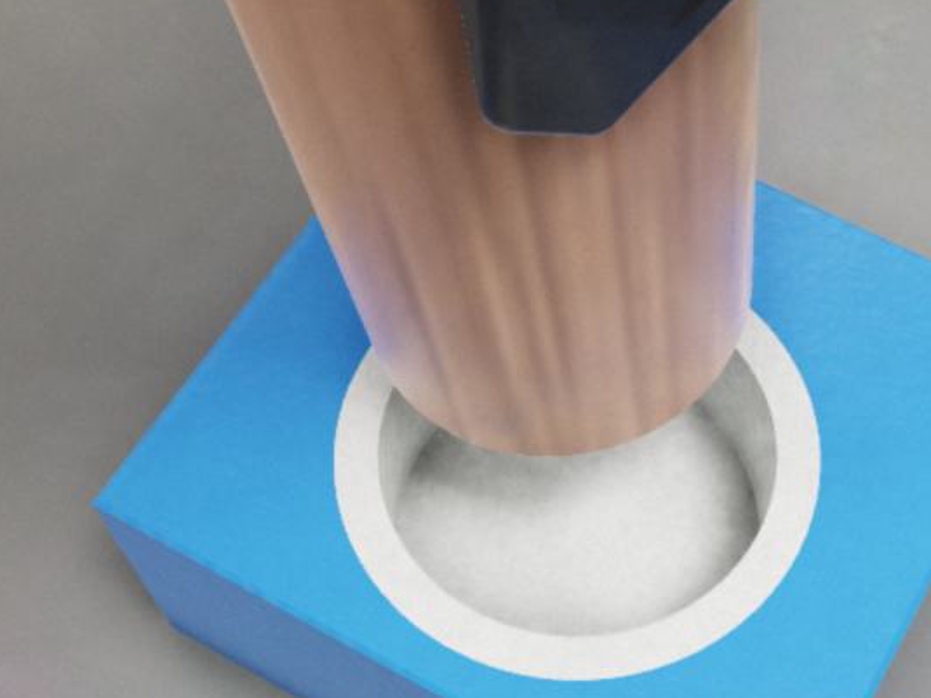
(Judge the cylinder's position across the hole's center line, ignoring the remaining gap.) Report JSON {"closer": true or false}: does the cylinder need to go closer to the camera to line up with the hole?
{"closer": true}
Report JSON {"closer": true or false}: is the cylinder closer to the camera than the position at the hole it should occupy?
{"closer": false}
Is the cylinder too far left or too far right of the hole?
left
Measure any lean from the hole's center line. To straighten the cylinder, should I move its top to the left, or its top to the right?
Top to the right
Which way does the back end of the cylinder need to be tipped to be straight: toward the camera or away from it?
The back end needs to be tipped away from the camera.
